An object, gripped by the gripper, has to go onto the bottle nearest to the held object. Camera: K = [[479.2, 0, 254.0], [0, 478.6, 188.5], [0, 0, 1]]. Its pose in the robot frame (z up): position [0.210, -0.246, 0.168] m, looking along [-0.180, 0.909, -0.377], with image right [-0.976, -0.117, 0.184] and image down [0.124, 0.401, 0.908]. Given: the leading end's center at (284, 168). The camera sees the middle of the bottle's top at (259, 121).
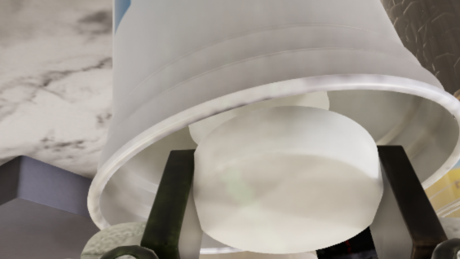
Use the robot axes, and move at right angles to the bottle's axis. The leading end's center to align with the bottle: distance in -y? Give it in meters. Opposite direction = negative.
-0.0087
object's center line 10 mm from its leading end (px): (286, 201)
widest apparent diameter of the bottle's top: 142 px
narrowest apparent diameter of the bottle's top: 72 px
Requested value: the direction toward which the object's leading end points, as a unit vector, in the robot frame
[-0.19, 0.18, -0.97]
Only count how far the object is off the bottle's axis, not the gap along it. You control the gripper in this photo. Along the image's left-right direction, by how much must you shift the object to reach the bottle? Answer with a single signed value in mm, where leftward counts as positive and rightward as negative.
+3.6 mm
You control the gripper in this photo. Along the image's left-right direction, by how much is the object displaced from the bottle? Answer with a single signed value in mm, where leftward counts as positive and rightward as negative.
-3.6 mm
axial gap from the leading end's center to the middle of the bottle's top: 0.0196 m
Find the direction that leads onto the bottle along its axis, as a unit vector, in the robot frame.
[0.00, 0.00, -1.00]
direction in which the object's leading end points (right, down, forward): [-0.02, -0.83, 0.56]
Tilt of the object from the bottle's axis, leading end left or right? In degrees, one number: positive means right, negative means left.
8
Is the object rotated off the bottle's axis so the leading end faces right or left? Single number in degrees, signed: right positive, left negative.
8
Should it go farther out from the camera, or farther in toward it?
Farther out from the camera, 8.1 mm.
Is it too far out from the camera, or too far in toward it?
Too far in toward the camera, 8.1 mm.
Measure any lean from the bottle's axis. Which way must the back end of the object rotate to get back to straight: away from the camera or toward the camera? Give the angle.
Away from the camera, 13°
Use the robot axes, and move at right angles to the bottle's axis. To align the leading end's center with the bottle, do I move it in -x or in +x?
+x
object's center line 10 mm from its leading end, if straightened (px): (292, 204)
